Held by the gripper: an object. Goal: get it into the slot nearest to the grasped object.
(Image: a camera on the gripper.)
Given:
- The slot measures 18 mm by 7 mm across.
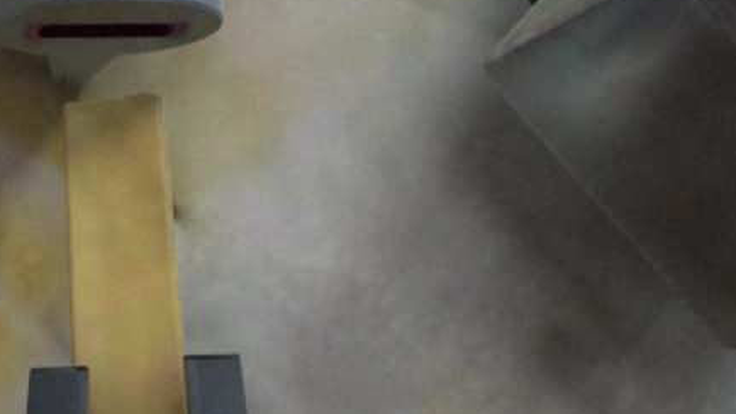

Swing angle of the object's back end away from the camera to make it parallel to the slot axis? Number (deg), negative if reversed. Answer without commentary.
14
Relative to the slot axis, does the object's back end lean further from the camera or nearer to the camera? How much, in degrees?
14° nearer
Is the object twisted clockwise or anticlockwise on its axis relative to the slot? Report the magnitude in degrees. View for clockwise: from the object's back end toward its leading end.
17° anticlockwise
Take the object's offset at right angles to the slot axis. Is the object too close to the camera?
No.
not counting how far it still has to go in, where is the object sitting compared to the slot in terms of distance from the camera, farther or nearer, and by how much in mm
farther, 3.3 mm
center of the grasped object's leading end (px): (112, 99)
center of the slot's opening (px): (106, 30)
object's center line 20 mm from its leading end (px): (121, 239)
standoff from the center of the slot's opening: 8.5 mm
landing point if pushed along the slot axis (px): (107, 36)
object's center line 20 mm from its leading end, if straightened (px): (122, 246)
